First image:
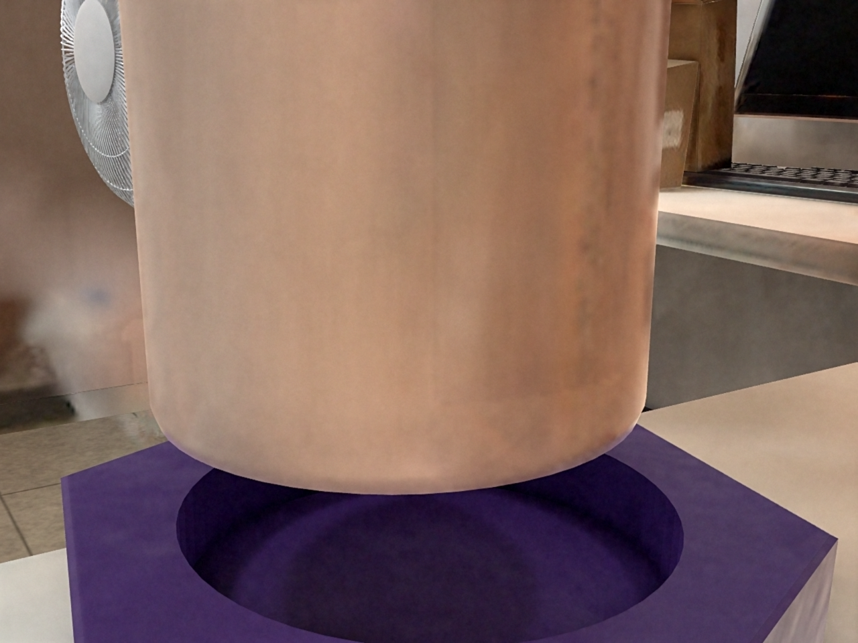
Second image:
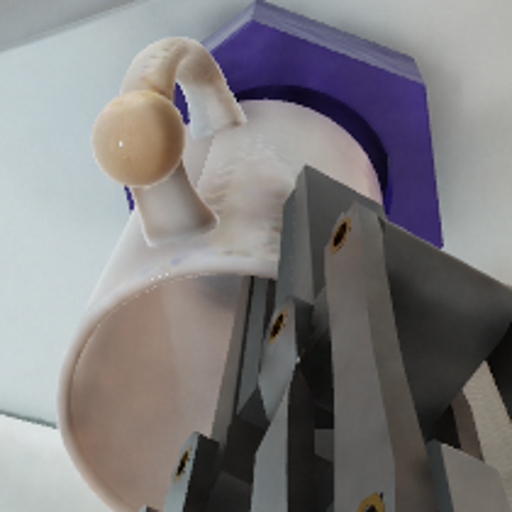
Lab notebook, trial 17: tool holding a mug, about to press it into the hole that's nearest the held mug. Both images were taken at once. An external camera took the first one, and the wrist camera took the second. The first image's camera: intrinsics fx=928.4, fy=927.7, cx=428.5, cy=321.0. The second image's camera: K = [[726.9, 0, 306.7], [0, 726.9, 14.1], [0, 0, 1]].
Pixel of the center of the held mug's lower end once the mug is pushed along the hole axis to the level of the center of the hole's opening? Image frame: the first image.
(398, 495)
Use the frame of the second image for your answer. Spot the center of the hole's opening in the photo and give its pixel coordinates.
(280, 190)
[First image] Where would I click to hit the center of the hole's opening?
(430, 503)
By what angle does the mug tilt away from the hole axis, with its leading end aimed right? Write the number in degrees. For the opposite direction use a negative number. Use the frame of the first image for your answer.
1
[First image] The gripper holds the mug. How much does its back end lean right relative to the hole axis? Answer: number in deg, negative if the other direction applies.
-1
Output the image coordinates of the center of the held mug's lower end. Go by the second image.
(265, 203)
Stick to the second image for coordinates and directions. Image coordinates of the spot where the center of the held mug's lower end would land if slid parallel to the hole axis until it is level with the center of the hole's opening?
(268, 179)
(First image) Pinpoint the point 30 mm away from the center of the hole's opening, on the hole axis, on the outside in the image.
(434, 337)
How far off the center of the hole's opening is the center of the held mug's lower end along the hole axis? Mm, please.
17.7 mm
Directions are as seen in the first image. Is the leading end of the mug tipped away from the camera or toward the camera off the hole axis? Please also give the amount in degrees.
0 degrees
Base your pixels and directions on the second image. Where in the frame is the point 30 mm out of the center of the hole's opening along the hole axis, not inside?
(277, 233)
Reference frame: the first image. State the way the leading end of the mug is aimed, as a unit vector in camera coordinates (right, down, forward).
[0.00, 0.97, 0.25]
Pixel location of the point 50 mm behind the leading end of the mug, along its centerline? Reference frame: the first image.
(397, 102)
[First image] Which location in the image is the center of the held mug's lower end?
(399, 400)
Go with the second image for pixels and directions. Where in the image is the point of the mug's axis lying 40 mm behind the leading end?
(255, 271)
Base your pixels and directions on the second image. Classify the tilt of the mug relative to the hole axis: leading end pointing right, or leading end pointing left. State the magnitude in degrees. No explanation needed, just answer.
right, 1 degree
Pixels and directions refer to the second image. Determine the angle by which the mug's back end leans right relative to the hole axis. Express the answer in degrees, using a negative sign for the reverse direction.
-1
